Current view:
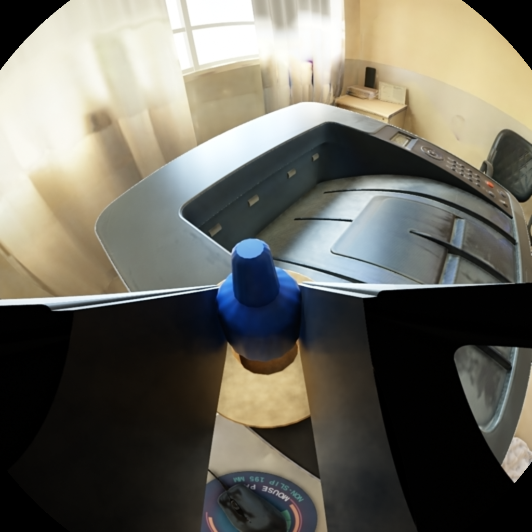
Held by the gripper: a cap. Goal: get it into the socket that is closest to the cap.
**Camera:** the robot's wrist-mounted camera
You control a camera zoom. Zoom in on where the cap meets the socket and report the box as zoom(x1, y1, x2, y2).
zoom(180, 200, 410, 430)
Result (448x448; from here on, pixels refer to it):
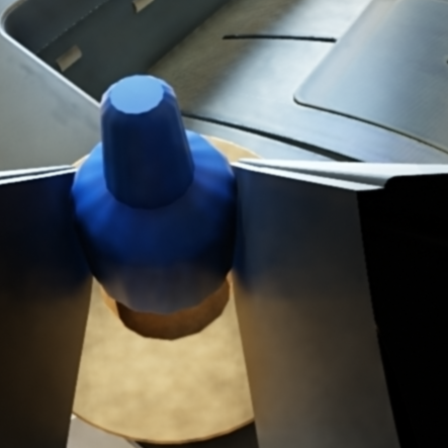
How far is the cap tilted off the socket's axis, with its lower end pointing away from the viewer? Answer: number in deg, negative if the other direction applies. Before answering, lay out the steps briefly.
If it were straight, the cap would be seen about 20° from end-on
It's seen about 26° from end-on
Its tail end leans 26 - 20 = 6° away from the viewer, so its lower end points toward the viewer
Answer: -6
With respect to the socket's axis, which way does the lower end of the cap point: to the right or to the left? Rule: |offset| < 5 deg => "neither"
neither
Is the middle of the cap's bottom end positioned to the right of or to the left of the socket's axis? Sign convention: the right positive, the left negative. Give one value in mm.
0.4
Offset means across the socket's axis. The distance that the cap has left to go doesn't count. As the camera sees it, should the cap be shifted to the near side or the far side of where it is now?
the far side
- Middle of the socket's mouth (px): (166, 272)
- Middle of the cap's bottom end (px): (161, 242)
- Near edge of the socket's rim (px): (183, 338)
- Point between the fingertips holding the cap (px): (152, 192)
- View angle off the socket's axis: 17 deg
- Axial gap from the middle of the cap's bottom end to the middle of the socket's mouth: 21.9 mm
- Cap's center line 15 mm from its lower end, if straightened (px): (149, 193)
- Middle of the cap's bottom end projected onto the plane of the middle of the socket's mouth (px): (171, 283)
